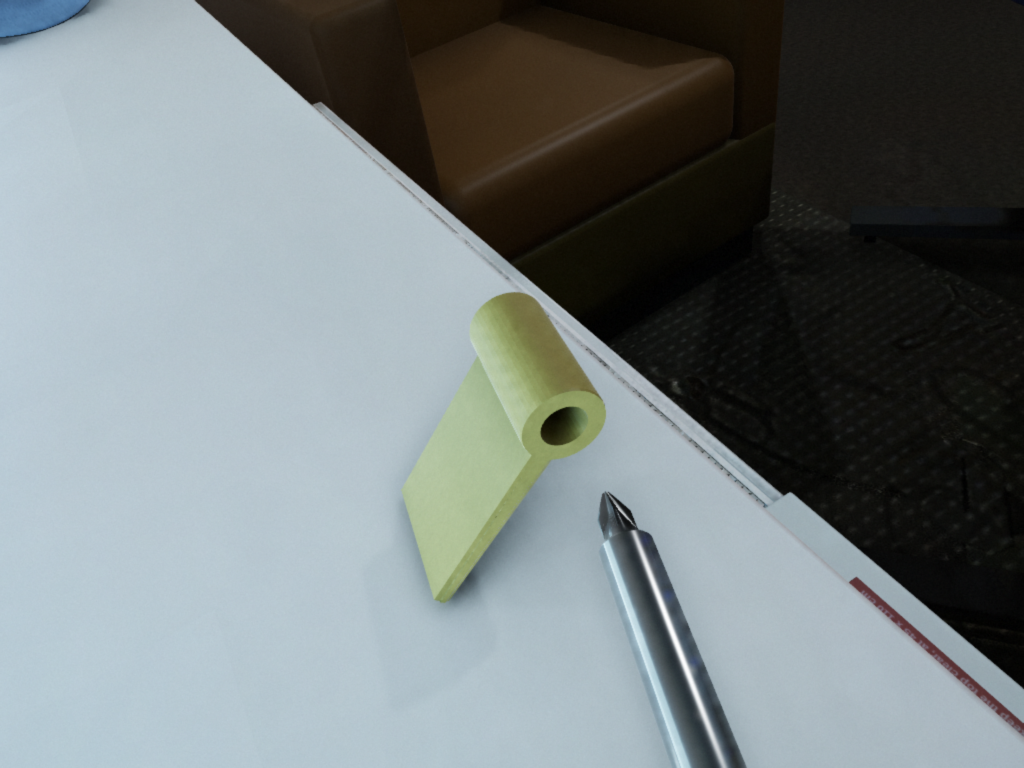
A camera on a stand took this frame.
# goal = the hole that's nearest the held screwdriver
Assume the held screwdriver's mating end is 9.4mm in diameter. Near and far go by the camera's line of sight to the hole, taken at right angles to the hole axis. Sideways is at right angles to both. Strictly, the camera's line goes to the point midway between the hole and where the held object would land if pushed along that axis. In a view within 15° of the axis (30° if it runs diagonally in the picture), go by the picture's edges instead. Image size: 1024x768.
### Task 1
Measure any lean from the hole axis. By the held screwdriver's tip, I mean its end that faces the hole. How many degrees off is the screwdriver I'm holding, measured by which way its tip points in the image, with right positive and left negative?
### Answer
8°
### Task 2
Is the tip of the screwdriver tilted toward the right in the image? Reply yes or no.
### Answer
yes
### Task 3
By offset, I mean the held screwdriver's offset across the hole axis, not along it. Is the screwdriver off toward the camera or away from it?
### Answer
toward
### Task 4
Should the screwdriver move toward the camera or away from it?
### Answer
away
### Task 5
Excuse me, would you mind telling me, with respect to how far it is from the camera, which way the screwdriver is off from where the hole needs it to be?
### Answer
Too near the camera
